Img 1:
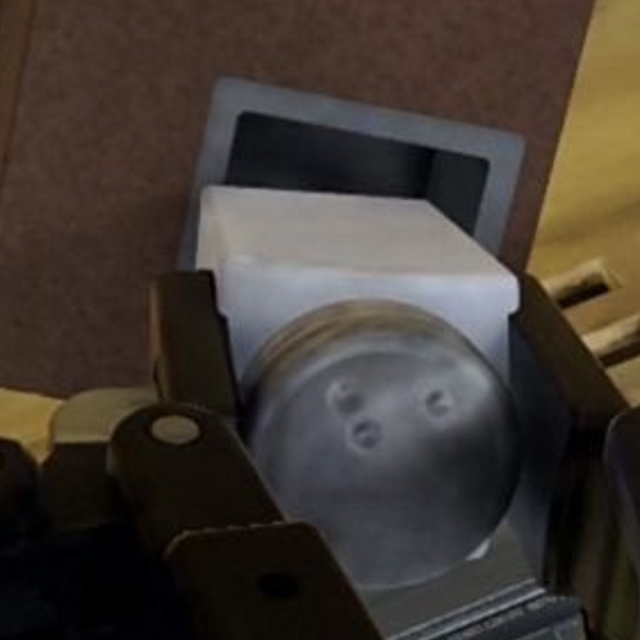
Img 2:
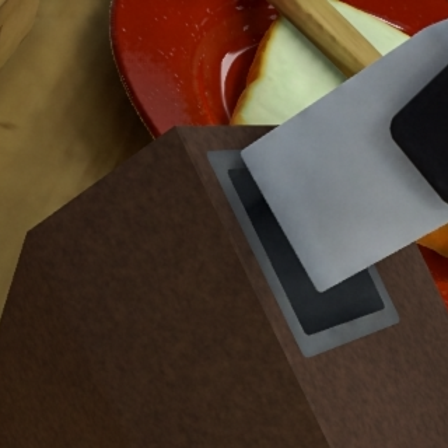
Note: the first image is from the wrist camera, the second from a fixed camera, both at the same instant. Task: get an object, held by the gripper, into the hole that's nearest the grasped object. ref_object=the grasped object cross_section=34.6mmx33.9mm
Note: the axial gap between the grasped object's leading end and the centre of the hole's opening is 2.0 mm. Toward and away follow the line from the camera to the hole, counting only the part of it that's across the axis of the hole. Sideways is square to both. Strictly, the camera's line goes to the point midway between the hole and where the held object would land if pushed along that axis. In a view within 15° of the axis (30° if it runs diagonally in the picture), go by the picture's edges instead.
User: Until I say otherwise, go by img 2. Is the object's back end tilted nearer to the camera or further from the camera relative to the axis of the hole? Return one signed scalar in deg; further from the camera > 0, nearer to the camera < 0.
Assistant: 1
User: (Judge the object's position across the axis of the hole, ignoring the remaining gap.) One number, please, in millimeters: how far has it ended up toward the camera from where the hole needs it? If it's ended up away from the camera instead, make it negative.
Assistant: -5 mm
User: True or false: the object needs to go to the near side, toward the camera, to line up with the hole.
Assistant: True
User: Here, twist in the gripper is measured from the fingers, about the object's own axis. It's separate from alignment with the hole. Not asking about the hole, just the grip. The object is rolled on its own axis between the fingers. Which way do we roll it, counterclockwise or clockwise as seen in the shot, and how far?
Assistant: Counterclockwise, 2°
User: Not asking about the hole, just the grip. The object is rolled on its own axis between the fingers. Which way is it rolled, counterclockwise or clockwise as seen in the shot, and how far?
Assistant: Clockwise, 2°
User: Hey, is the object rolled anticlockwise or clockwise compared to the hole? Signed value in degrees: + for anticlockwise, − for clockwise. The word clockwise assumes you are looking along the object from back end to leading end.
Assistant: 7
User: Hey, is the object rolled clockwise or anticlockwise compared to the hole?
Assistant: anticlockwise
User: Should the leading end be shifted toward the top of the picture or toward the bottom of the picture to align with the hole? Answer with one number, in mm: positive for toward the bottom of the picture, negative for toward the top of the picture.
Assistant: 7
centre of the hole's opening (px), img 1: [336, 259]
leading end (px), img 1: [305, 304]
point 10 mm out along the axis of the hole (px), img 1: [347, 274]
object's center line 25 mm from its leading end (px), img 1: [327, 350]
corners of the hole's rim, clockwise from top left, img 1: [239, 109], [492, 158], [431, 405], [185, 357]
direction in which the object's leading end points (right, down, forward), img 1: [0.03, -0.17, 0.98]
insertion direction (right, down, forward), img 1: [0.02, -0.17, 0.99]
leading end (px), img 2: [311, 209]
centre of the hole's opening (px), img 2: [311, 243]
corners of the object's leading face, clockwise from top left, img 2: [237, 152], [307, 133], [376, 259], [317, 294]
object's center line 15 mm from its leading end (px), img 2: [362, 179]
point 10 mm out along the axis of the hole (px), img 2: [345, 224]
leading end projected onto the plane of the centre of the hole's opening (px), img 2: [305, 213]
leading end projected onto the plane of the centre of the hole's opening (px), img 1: [303, 301]
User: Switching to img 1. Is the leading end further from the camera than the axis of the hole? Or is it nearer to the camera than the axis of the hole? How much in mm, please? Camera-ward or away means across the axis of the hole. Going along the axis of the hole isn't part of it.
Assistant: 3 mm further
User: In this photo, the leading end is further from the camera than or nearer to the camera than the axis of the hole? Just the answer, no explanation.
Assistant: further
